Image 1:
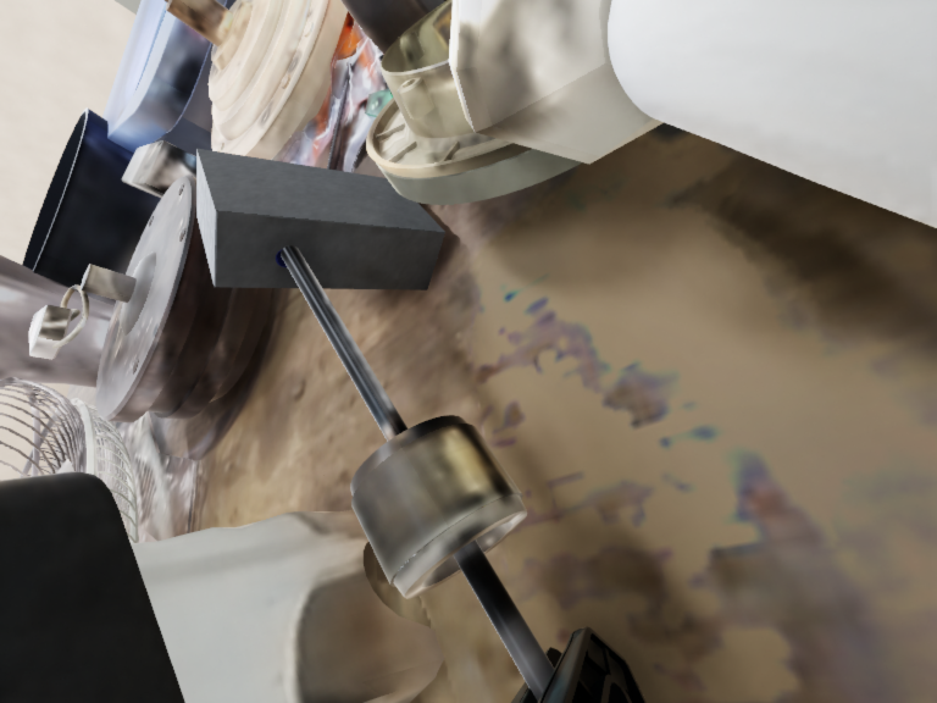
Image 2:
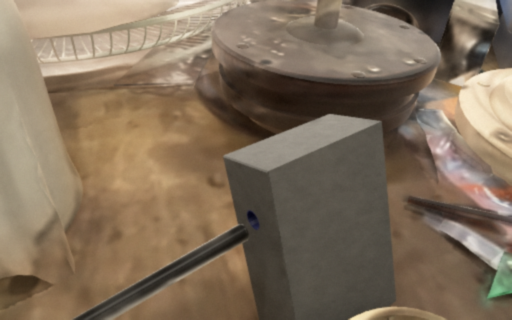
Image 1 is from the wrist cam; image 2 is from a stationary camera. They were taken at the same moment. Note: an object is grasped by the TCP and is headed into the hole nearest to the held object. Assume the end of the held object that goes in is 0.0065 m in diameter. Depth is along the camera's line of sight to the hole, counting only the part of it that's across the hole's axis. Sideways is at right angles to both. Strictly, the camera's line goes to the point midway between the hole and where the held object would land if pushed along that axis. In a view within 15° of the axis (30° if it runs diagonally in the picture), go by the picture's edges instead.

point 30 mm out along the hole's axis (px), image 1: (306, 302)
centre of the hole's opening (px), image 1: (286, 258)
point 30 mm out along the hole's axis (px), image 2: (184, 254)
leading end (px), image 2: (245, 230)
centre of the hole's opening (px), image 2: (253, 220)
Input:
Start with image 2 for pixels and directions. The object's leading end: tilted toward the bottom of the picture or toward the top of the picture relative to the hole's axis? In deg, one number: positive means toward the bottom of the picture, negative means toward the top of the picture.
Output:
-3
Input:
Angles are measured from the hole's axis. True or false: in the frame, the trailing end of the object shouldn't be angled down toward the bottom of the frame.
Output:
True
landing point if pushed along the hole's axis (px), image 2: (262, 221)
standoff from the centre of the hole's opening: 7.9 mm
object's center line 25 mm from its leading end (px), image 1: (315, 296)
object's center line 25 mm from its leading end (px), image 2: (184, 266)
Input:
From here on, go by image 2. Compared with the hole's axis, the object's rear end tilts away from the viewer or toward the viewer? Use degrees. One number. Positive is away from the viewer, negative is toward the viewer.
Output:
11
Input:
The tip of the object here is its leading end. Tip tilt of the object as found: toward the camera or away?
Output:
As found, the tip is tilted 11° toward the camera.
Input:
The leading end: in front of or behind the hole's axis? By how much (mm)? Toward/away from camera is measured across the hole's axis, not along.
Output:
6.9 mm in front
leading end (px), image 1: (288, 251)
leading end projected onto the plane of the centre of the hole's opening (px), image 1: (284, 240)
